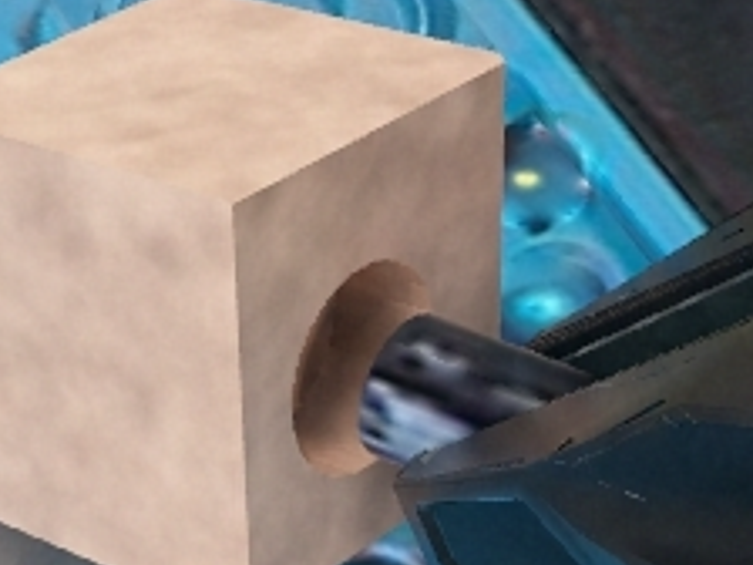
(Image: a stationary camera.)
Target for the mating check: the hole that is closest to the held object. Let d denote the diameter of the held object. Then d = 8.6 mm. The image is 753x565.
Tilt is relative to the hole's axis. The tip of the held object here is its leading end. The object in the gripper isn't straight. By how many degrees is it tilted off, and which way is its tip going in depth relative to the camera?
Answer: 4°, tip toward the camera
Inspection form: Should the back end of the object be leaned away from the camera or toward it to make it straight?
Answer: The back end should be leaned 4° toward the camera.
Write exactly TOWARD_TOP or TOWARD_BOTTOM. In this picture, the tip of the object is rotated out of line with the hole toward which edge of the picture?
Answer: TOWARD_TOP
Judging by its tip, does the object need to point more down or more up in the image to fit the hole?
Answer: down
